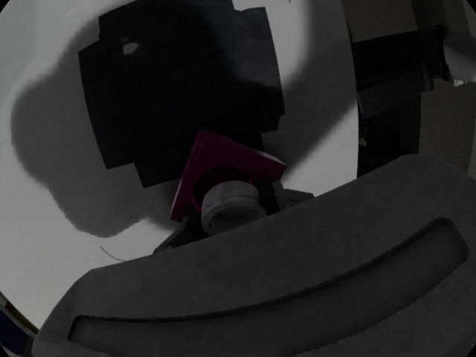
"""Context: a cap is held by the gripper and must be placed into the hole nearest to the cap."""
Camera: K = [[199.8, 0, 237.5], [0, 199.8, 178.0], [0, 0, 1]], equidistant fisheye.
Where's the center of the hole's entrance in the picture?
(223, 196)
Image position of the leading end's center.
(231, 200)
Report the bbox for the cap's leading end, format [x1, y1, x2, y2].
[203, 179, 259, 218]
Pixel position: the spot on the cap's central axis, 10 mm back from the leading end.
(233, 212)
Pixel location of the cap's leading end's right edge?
(259, 194)
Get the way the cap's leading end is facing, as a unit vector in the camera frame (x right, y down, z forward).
[-0.14, -0.65, 0.74]
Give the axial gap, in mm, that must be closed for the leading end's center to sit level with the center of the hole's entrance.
7.6 mm
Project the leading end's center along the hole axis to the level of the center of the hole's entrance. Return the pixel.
(229, 195)
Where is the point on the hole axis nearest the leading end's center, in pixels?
(225, 201)
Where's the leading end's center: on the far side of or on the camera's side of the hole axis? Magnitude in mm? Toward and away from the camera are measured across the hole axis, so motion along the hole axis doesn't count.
far side, 1.2 mm
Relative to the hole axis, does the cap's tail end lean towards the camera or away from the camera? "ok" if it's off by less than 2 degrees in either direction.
away
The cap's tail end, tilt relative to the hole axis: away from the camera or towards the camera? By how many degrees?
away, 18 degrees
